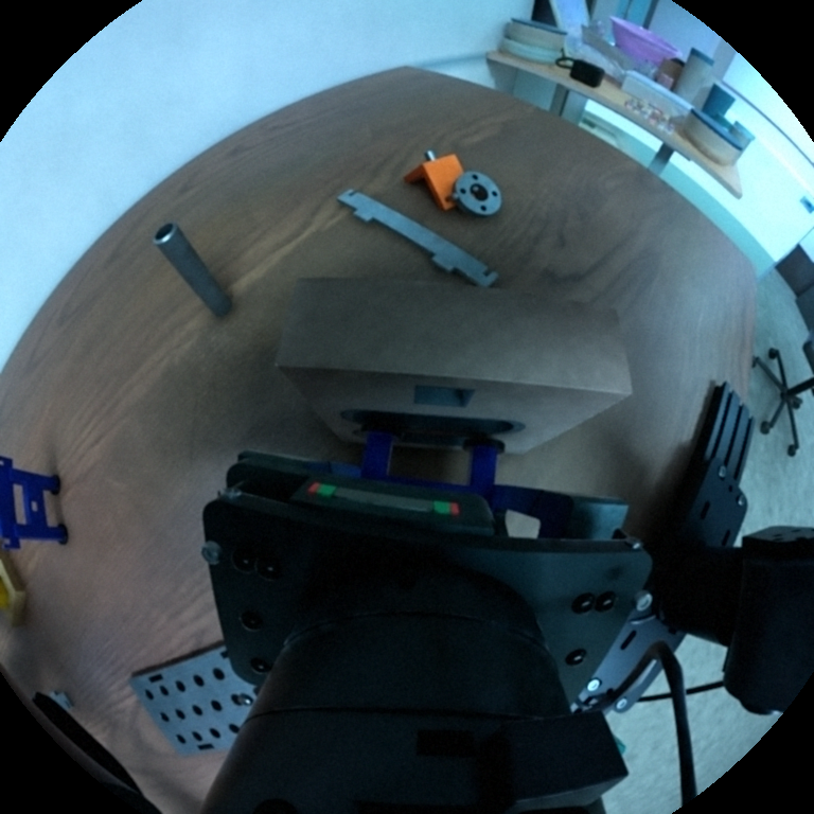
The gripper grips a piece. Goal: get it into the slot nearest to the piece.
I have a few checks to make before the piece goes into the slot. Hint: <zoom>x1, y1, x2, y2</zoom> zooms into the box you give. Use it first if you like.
<zoom>280, 320, 580, 620</zoom>
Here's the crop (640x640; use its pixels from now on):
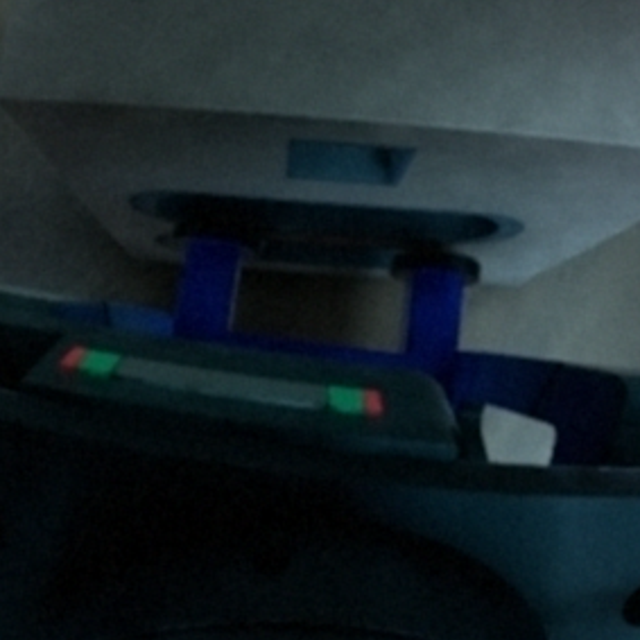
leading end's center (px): [327, 248]
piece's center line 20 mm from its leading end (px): [317, 332]
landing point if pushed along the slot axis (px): [328, 233]
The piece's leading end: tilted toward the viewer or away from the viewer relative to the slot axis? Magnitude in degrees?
away, 0.4°
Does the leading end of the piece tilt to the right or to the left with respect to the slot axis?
right
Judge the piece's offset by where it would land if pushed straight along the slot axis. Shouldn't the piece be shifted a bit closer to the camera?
Yes
